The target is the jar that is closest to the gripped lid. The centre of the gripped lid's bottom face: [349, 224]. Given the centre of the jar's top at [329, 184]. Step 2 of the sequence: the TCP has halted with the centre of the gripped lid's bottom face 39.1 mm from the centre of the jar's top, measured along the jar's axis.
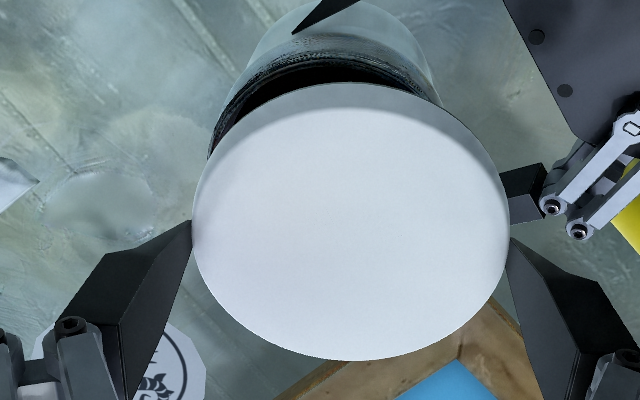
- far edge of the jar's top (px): [324, 290]
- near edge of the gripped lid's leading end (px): [358, 81]
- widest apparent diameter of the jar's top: 246 px
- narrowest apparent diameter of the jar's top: 227 px
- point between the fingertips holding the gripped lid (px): [349, 226]
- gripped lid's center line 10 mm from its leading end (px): [348, 245]
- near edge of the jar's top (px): [335, 60]
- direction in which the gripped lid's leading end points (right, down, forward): [0.06, -0.54, 0.84]
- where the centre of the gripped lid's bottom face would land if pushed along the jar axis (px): [350, 173]
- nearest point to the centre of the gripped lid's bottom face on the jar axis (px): [324, 237]
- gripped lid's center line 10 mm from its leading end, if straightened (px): [348, 241]
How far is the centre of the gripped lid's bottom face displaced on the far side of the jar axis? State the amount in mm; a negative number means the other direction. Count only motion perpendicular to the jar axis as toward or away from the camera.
-4.4
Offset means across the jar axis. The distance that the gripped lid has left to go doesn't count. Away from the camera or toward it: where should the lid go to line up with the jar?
Away from it
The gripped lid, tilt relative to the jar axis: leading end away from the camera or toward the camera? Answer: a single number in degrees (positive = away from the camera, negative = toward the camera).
-9
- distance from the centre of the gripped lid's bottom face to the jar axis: 8.1 mm
